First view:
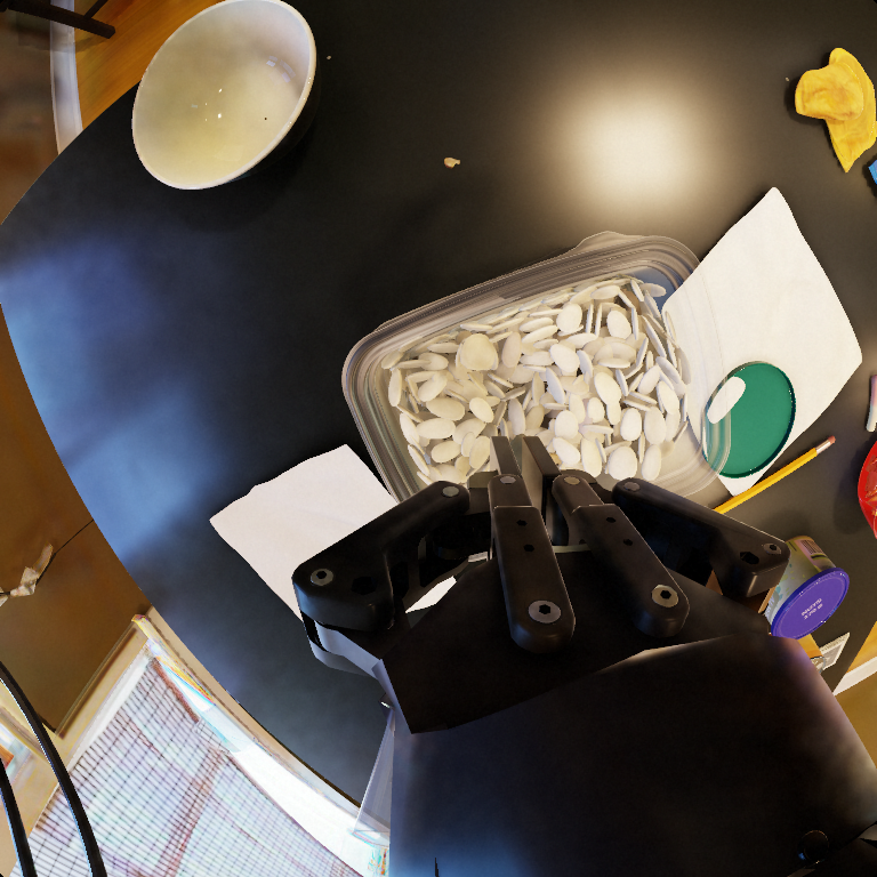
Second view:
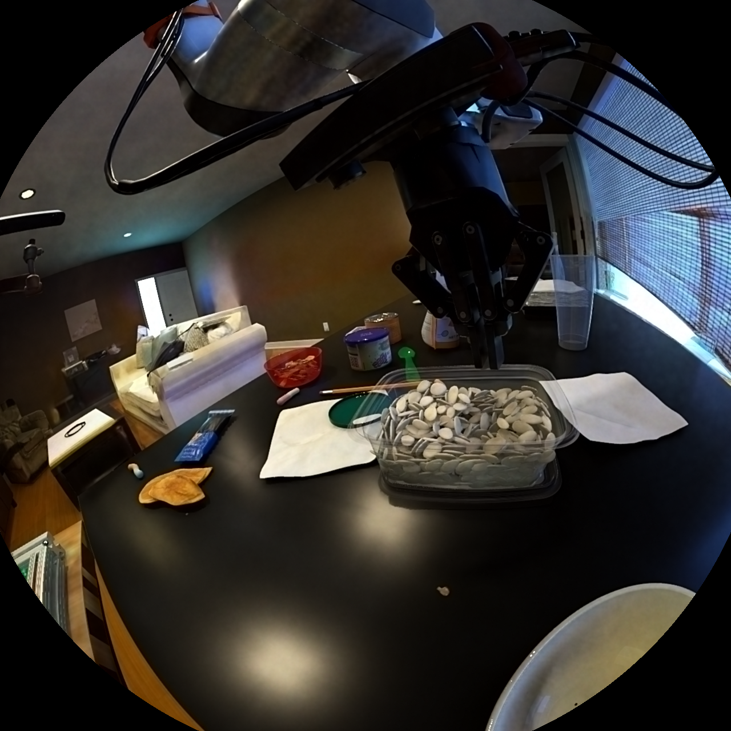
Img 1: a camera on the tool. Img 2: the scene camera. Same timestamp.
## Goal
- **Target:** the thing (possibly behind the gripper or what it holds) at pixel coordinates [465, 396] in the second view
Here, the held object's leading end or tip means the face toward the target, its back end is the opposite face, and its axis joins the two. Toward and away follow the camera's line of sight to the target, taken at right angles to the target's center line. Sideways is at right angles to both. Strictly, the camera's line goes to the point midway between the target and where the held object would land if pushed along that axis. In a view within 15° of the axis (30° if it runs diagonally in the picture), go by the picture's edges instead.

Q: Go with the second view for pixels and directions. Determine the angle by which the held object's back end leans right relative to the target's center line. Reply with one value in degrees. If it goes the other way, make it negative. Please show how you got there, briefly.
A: Leading end at [487, 363]
10 mm back along its center line: [484, 353]
If it were straight, that would be at [487, 352]
The difference has a component of 3.0 px left
At about 1.23 px/mm, that's 3.0 / 1.23 = 2.4 mm
Its back end leans asin(2.4 / 10) = 14° that way, so its leading end points right
Final answer: -14
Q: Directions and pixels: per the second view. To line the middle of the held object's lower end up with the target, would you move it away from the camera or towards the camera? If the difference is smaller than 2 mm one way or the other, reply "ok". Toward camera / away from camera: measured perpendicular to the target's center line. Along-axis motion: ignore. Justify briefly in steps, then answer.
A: The second view: leading end at [487, 363], target at [465, 396]
The first view: leading end at [517, 457], target at [555, 422]
Let g be the gap along the axis, d the offset away from the second view's camera, and s the offset to the right in the second view
s ≈ 20.1 mm
In the second view it looks 25.0 mm out along the axis: 0.88 g + 0.48 d - 0.02 s = 25.0
In the first view it looks 7.4 mm out along the axis: 0.42 g + 0.91 d - 0.06 s = 7.4
Solving: g = 31.7 mm, d = -5.2 mm
Final answer: away
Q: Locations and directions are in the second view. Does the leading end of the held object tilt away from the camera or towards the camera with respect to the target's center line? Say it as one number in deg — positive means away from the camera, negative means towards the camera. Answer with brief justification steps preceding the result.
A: If it were straight, the held object would be seen about 68° from end-on
It's seen about 60° from end-on
Its back end leans 68 - 60 = 8° towards the camera, so its leading end points away from the camera
Final answer: 8
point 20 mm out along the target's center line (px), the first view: [562, 440]
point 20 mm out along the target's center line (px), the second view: [464, 375]
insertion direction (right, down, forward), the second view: [0.18, 0.92, 0.34]
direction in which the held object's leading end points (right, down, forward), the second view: [0.44, 0.83, 0.34]
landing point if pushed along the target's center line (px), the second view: [487, 398]
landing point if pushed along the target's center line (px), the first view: [512, 426]
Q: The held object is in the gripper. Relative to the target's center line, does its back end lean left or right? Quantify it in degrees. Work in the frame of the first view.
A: right, 14°
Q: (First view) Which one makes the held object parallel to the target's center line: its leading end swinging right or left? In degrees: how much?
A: right, 14°
